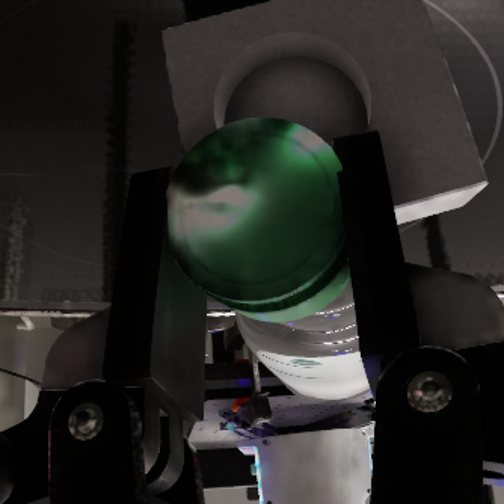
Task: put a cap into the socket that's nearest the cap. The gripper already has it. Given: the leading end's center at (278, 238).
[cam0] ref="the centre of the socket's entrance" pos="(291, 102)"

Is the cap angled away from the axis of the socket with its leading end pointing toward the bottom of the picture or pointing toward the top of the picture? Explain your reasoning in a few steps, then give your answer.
Leading end at (278, 238)
10 mm back along its center line: (266, 223)
If it were straight, that would be at (273, 230)
The difference has a component of 7.7 px toward the top of the picture
At about 5.99 px/mm, that's 7.7 / 5.99 = 1.3 mm
Its back end leans asin(1.3 / 10) = 7° that way, so its leading end points toward the bottom of the picture
Answer: Down
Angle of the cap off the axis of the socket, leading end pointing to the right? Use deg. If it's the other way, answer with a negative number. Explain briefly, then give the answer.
Leading end at (278, 238)
10 mm back along its center line: (266, 223)
If it were straight, that would be at (273, 230)
The difference has a component of 7.5 px to the left
At about 6.04 px/mm, that's 7.5 / 6.04 = 1.2 mm
Its back end leans asin(1.2 / 10) = 7° that way, so its leading end points to the right
Answer: 7
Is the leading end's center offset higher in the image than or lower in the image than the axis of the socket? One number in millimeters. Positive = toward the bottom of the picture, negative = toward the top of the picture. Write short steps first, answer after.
Leading end at (278, 238), socket at (291, 102)
Gap along the axis ≈ 4.5 mm
Pushed straight in, it lands at (280, 241)
Its miss has a component of 139.3 px toward the bottom of the picture
Scale that way ≈ 5.03 px/mm
Offset = 139.3 / 5.03 = 27.7 mm
Answer: 27.7
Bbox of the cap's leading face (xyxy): [199, 160, 362, 322]
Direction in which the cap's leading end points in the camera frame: [0.19, 0.38, 0.90]
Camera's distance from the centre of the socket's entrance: 11.9 cm
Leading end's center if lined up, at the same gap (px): (290, 94)
